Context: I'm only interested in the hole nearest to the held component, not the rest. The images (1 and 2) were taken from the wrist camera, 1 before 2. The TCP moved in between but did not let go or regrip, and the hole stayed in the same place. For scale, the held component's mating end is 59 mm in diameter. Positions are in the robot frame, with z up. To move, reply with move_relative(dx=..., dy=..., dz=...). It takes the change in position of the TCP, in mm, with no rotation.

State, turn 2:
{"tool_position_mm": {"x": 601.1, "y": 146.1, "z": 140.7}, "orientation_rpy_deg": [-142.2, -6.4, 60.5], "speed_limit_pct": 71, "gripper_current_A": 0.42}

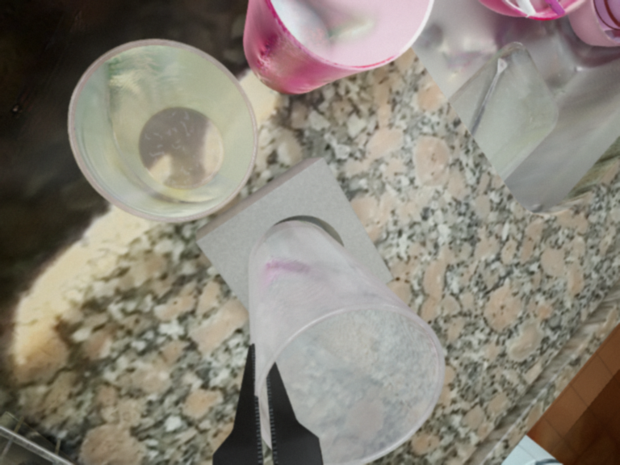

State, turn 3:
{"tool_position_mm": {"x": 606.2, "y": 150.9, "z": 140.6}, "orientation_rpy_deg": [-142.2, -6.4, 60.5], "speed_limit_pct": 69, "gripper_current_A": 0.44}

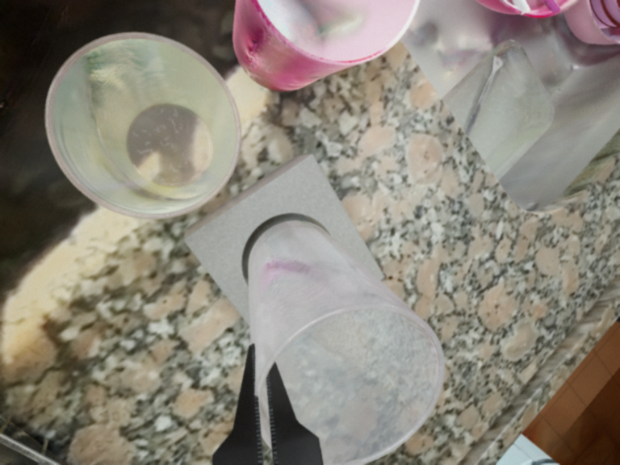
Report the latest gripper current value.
0.44 A
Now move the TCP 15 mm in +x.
move_relative(dx=15.0, dy=0.0, dz=0.0)
